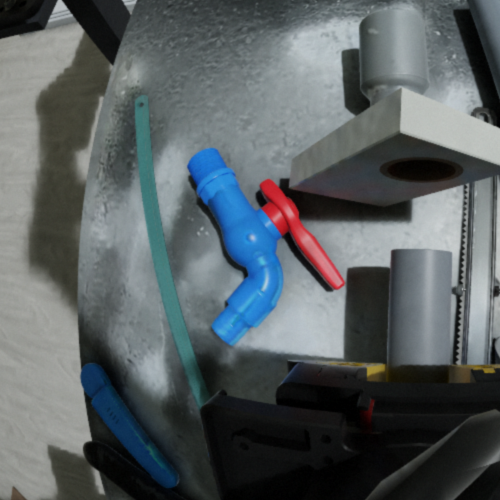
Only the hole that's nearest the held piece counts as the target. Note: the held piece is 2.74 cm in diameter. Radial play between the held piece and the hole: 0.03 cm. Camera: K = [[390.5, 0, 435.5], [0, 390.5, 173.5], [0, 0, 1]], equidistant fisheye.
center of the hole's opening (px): (421, 171)
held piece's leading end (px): (421, 251)
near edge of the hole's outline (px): (421, 159)
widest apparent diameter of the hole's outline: 69 px
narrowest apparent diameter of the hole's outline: 21 px
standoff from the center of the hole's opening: 30.5 mm
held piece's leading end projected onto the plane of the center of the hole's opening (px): (422, 185)
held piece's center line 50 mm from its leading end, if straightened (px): (421, 362)

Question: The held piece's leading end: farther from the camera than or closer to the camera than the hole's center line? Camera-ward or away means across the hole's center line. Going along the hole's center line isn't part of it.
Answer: farther
